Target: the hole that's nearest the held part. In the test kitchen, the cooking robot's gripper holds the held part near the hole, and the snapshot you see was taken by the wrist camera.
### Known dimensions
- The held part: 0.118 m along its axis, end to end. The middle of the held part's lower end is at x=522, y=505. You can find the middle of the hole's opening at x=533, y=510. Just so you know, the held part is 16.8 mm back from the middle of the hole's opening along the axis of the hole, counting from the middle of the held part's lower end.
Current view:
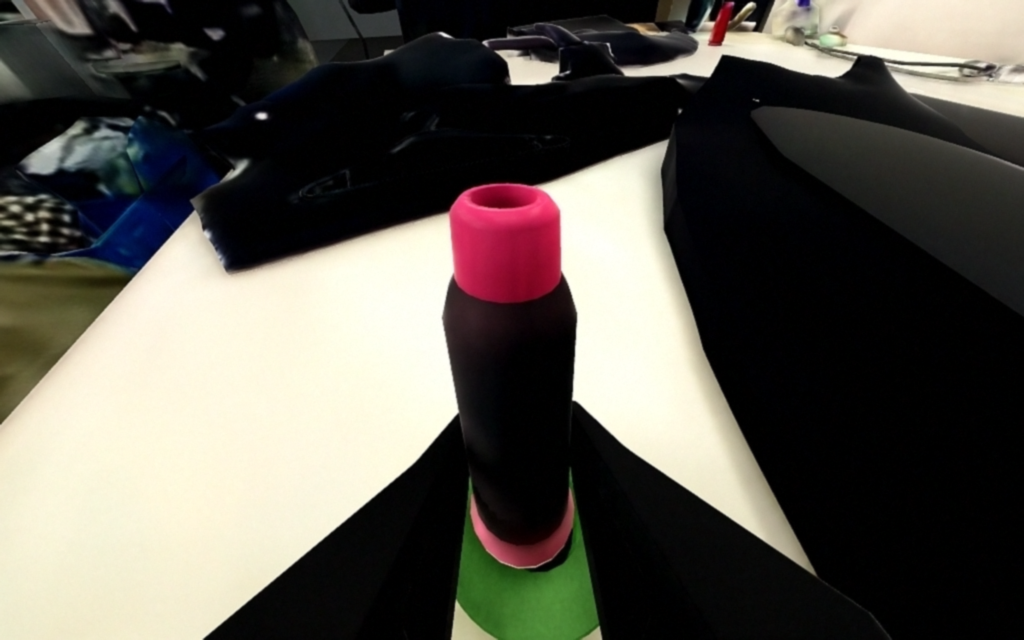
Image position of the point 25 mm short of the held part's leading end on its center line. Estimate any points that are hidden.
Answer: x=521, y=475
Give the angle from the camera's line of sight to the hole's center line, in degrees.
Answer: 12
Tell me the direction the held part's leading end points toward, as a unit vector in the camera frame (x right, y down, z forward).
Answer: [0.03, 0.79, 0.62]
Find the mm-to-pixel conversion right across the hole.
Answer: 2.3
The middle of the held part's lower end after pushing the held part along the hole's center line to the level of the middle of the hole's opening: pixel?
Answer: x=522, y=515
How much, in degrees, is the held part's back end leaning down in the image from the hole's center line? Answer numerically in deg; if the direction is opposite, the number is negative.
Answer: -9
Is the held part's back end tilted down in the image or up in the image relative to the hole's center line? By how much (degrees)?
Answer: 9° up
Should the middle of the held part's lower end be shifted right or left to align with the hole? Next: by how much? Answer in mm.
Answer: 5.2 mm right
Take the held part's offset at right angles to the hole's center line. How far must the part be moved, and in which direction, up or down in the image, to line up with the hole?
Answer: 1.9 mm up
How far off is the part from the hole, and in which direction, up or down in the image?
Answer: 1.9 mm down
